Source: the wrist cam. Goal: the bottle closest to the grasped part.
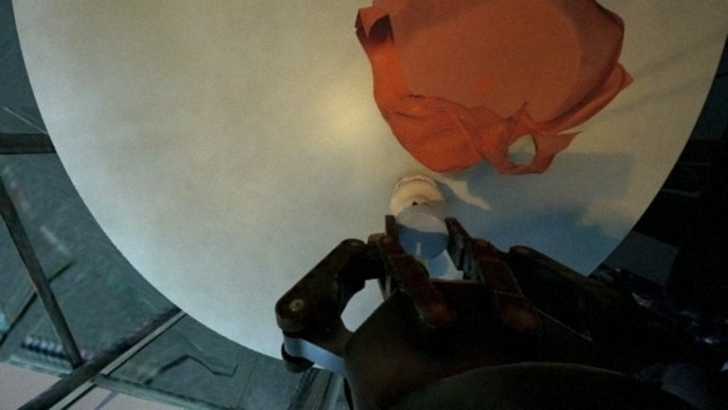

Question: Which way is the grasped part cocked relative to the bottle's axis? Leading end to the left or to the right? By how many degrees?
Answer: Left, 0.9 degrees
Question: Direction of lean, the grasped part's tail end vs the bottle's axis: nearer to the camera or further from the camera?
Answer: Further
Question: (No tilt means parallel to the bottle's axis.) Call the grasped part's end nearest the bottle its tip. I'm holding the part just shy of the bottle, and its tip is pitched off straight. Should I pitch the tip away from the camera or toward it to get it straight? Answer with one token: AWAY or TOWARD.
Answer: AWAY
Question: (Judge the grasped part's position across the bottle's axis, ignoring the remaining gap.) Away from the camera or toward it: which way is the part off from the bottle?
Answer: toward
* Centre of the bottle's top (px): [417, 216]
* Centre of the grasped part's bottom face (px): [418, 227]
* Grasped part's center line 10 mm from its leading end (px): [419, 234]
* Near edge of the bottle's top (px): [416, 200]
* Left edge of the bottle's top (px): [400, 217]
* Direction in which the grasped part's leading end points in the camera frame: [0.16, -0.41, 0.90]
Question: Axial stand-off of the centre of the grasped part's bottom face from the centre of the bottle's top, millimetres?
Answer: Hard to tell from this far: probably 15 to 36 mm. A closer look would settle it.
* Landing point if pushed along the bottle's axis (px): [417, 214]
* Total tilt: 8.4 degrees
